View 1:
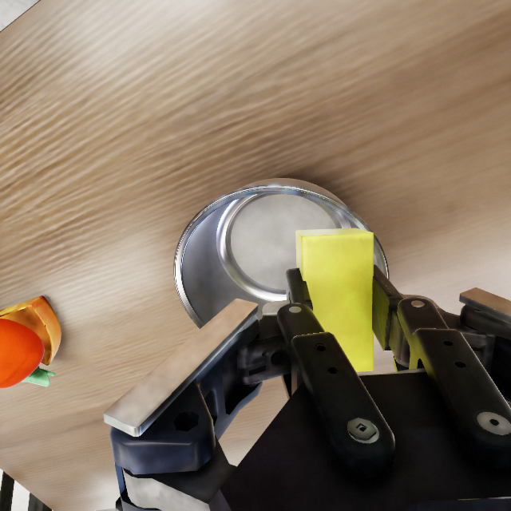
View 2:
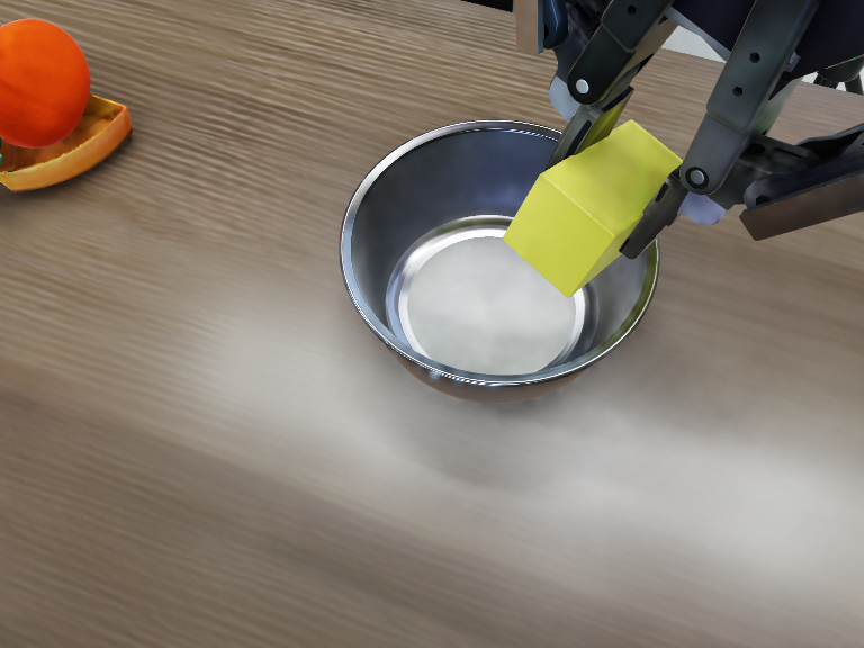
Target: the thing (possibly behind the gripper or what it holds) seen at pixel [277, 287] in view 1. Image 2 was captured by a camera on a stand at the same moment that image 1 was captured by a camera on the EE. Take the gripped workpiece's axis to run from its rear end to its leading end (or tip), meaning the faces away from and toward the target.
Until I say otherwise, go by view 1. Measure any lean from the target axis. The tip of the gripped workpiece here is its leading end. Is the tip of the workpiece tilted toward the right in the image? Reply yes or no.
no
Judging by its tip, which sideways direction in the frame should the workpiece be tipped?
Right
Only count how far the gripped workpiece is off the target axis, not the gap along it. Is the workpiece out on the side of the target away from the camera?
No
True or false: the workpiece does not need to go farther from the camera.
False
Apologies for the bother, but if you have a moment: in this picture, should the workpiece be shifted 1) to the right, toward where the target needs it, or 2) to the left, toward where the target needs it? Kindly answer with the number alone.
2
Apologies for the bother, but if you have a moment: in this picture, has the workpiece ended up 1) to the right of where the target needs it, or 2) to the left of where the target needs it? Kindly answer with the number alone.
1
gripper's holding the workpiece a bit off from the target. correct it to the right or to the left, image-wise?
to the left
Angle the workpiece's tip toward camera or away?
toward
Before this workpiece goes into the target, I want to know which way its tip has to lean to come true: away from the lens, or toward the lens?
Toward the lens
